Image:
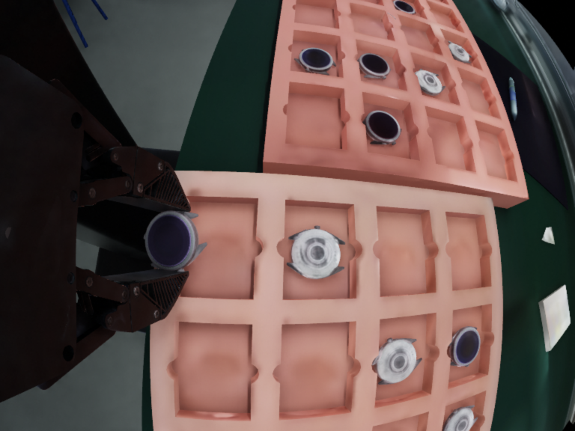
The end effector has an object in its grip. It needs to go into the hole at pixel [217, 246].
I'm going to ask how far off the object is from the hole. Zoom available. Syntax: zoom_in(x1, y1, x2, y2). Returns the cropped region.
zoom_in(50, 130, 330, 410)
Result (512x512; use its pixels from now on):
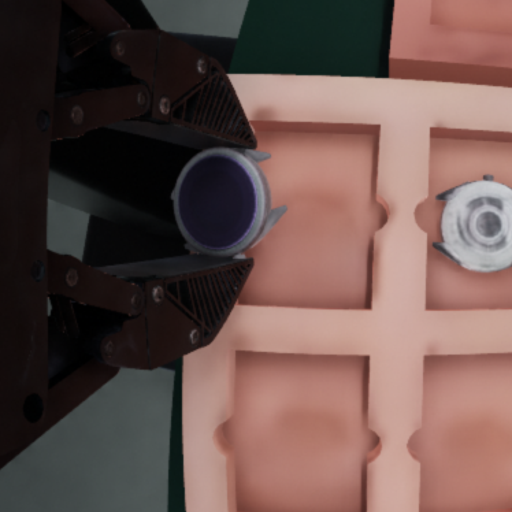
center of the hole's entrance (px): (305, 212)
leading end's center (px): (228, 202)
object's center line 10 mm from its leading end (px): (215, 202)
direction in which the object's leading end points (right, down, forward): [0.11, 0.11, 0.99]
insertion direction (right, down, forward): [-0.14, 0.26, 0.96]

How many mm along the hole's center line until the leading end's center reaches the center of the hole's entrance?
Unclear when looking along the axis: probably 8 to 30 mm. A look from the side would help.
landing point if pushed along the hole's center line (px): (237, 209)

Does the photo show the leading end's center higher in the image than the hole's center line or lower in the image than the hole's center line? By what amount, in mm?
0.2 mm higher

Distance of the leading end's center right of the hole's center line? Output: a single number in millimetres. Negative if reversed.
-29.4

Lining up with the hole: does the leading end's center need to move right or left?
right

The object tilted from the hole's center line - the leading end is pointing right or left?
right

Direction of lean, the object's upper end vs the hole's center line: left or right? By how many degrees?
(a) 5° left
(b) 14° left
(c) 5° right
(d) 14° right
b

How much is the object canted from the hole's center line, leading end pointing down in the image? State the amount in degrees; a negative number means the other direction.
-9

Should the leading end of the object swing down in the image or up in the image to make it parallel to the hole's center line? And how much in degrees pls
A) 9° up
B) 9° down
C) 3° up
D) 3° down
B
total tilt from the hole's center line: 17°
